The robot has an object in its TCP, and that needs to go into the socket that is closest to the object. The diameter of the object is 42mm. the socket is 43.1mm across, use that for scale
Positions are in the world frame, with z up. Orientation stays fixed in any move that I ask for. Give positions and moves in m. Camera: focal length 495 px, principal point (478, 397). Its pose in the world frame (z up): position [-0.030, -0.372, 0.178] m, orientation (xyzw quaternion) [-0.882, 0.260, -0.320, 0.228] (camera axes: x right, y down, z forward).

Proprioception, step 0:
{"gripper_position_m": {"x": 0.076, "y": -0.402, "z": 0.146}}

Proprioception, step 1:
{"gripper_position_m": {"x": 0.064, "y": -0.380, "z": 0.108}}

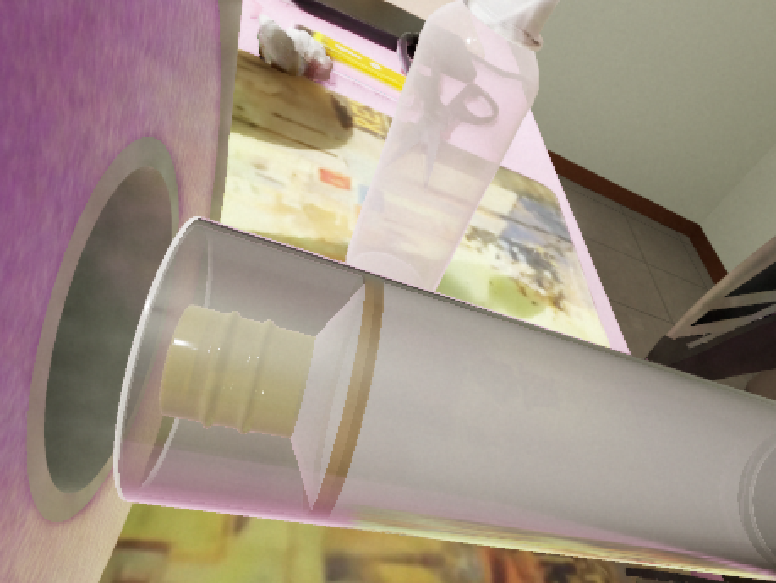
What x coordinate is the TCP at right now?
0.064

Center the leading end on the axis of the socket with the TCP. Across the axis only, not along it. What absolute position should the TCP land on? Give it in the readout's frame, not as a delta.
{"x": 0.063, "y": -0.381, "z": 0.114}

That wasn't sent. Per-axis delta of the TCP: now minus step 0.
{"x": -0.012, "y": 0.022, "z": -0.038}
